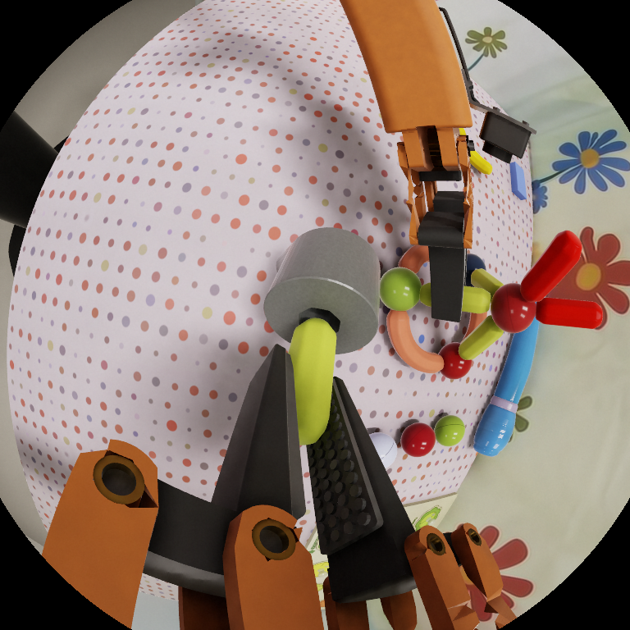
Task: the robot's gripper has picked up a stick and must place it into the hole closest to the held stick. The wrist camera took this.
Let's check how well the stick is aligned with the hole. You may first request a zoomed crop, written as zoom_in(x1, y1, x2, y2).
zoom_in(180, 300, 380, 500)
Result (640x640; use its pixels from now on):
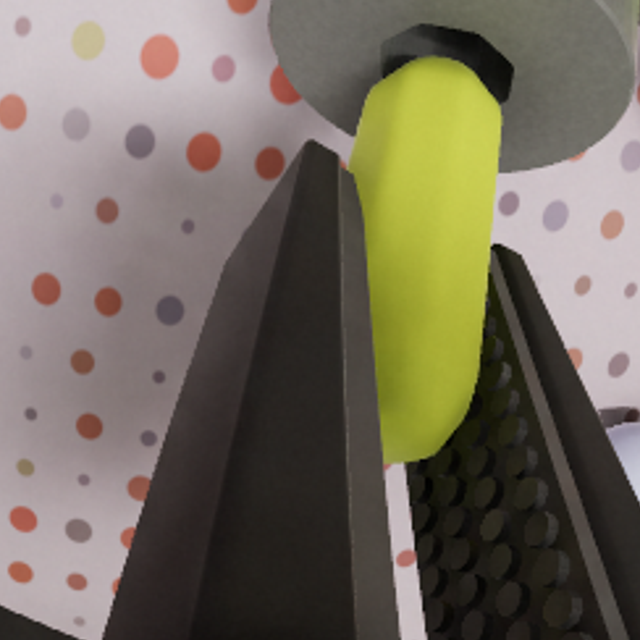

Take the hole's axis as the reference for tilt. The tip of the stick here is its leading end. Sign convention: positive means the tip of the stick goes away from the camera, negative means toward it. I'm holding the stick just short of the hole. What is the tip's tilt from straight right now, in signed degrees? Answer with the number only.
13

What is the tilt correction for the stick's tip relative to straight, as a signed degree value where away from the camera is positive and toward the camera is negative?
-13°

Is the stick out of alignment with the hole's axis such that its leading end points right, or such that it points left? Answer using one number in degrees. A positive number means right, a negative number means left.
-2

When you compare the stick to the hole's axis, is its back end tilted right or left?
right

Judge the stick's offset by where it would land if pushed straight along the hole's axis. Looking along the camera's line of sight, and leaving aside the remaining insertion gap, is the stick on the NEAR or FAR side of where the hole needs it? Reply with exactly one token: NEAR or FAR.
FAR

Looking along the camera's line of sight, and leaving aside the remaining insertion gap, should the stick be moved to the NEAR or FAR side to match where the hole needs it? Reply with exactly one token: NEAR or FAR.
NEAR
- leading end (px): (438, 89)
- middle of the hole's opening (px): (446, 72)
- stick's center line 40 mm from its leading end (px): (394, 328)
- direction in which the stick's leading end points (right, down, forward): [0.12, -0.59, 0.80]
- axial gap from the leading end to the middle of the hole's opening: 2.2 mm
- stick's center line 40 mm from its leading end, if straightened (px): (369, 358)
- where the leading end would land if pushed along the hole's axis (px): (441, 78)
